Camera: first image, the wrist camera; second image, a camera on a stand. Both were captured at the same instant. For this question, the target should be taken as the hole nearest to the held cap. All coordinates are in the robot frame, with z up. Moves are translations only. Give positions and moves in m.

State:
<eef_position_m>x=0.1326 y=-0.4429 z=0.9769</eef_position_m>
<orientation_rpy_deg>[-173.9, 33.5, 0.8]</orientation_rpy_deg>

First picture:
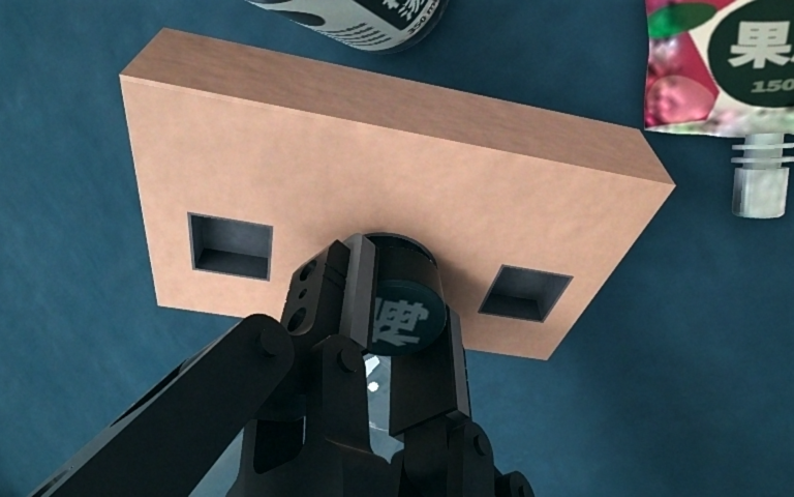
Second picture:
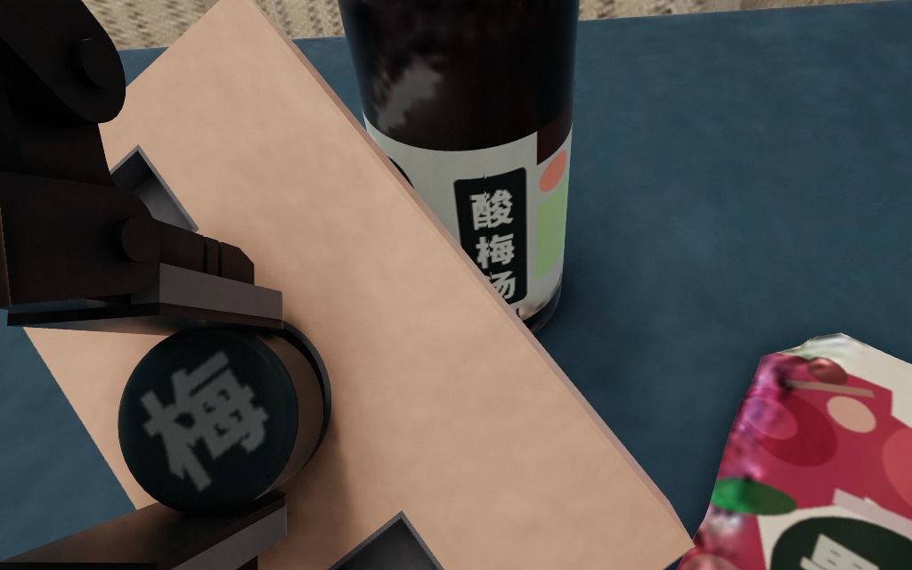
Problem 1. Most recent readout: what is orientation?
[-173.9, 33.5, 0.8]
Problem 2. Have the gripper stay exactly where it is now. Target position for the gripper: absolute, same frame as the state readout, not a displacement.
x=0.1326 y=-0.4429 z=0.9769
